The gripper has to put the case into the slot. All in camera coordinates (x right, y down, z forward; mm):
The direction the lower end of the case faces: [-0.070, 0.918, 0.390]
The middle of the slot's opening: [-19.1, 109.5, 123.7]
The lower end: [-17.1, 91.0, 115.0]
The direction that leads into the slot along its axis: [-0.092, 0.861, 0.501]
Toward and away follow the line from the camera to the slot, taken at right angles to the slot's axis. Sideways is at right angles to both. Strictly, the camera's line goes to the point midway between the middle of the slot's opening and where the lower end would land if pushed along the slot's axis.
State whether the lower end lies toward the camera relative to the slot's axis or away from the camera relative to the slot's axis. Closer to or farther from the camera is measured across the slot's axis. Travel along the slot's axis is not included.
Away
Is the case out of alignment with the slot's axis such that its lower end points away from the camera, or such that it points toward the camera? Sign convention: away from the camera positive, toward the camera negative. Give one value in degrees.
-7
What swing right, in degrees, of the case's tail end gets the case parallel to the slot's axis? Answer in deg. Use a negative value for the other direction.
1
